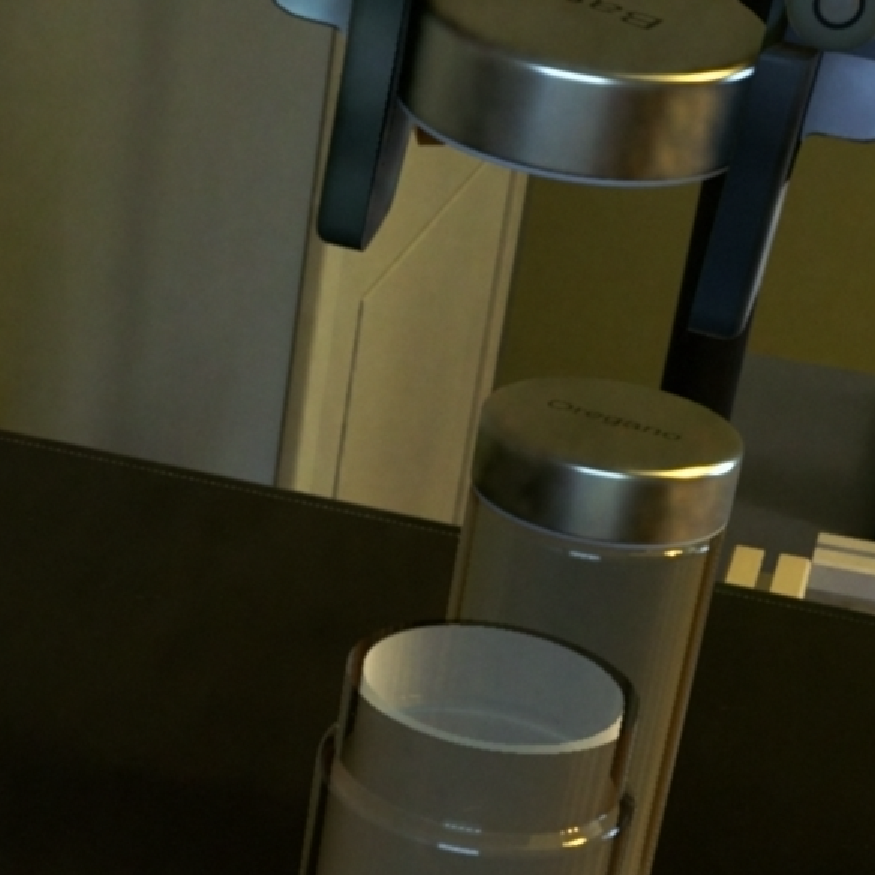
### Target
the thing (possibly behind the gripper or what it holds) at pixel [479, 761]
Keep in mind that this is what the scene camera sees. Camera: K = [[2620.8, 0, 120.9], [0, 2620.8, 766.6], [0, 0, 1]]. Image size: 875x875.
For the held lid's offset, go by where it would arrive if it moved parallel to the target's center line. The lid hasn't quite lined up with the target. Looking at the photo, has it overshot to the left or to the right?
It has overshot to the left.
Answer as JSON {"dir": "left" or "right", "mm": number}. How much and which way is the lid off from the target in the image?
{"dir": "left", "mm": 3.1}
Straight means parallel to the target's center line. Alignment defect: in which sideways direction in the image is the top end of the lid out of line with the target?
Right
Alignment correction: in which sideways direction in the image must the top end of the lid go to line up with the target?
Left
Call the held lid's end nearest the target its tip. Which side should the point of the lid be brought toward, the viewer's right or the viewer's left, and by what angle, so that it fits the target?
The viewer's right, 2°
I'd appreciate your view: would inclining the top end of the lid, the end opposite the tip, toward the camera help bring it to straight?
No
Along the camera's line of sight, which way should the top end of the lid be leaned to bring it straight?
Away from the camera
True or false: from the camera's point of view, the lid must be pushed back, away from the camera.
False
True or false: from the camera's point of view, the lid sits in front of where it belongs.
False
